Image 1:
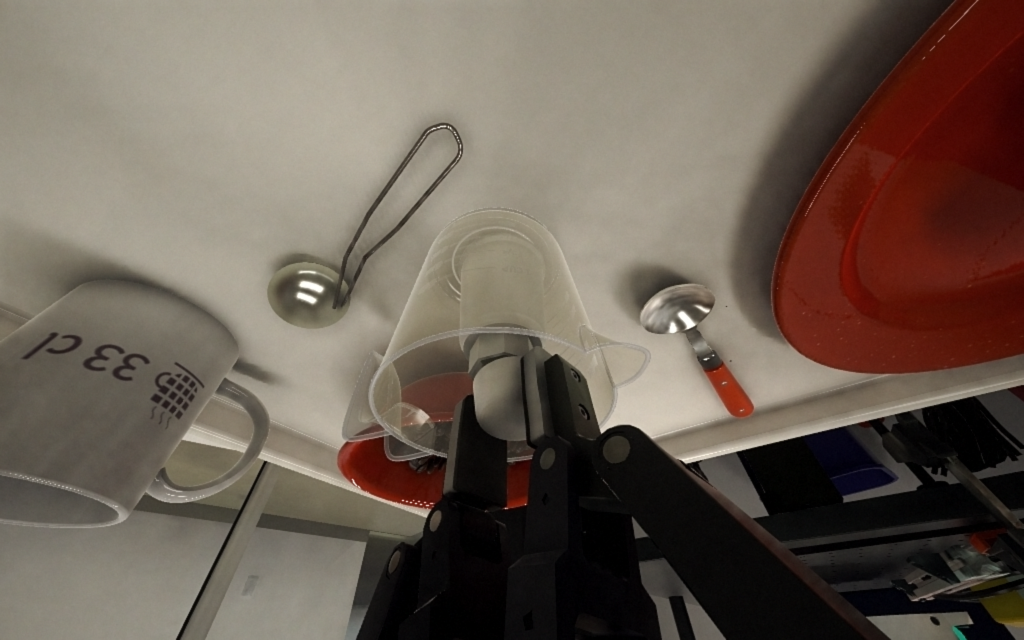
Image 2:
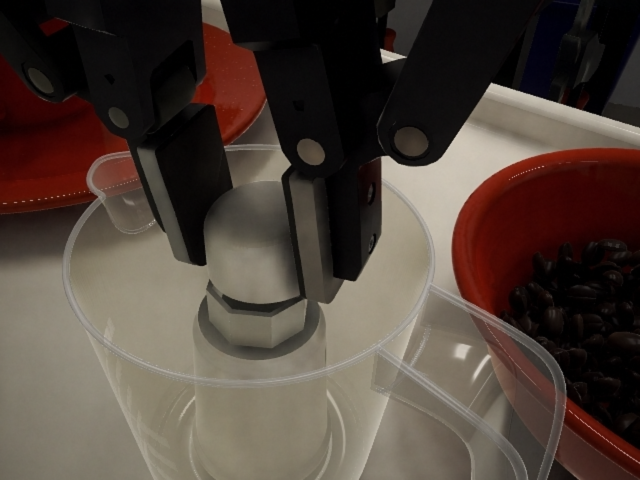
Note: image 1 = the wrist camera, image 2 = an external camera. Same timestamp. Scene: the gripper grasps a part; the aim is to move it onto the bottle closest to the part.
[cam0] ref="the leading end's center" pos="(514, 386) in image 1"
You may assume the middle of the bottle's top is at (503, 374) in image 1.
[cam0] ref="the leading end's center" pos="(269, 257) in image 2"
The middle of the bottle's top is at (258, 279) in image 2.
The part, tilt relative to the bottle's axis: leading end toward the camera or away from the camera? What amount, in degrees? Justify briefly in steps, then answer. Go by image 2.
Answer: If it were straight, the part would be seen about 49° from end-on
It's seen about 48° from end-on
Its tail end leans 49 - 48 = 1° toward the camera, so its leading end points away from the camera
=> away, 1 degree
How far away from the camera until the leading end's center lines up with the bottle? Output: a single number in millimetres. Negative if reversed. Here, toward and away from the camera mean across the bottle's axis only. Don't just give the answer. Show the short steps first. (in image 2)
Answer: Image 2: leading end at (269, 257), bottle at (258, 279)
Image 1: leading end at (514, 386), bottle at (503, 374)
Let g be the gap along the axis, d the offset away from image 2's camera, and s the offset to the right in image 2
s ≈ 2.9 mm
In image 2 it looks 5.7 mm out along the axis: 0.73 g + 0.69 d - 0.01 s = 5.7
In image 1 it looks 4.5 mm across the axis (right is positive): 0.97 d - 0.26 s = 4.5
Solving: g = 2.7 mm, d = 5.4 mm
=> -5.4
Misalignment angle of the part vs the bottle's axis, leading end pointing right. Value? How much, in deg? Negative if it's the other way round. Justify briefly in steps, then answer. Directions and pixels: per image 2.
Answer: Leading end at (269, 257)
10 mm back along its center line: (264, 227)
If it were straight, that would be at (269, 226)
The difference has a component of 4.8 px left
At about 4.07 px/mm, that's 4.8 / 4.07 = 1.2 mm
Its tail end leans asin(1.2 / 10) = 7° that way, so its leading end points right
=> 7
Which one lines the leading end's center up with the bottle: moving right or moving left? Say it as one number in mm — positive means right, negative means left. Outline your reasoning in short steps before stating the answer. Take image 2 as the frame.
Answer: Leading end at (269, 257), bottle at (258, 279)
Gap along the axis ≈ 2.7 mm
Pushed straight on, it lands at (269, 265)
Its miss has a component of 11.3 px right
Scale that way ≈ 3.91 px/mm
Offset = 11.3 / 3.91 = 2.9 mm
=> -2.9
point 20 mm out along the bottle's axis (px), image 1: (503, 422)
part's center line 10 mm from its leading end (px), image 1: (516, 407)
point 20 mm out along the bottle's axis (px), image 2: (256, 216)
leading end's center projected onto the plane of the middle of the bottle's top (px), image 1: (514, 380)
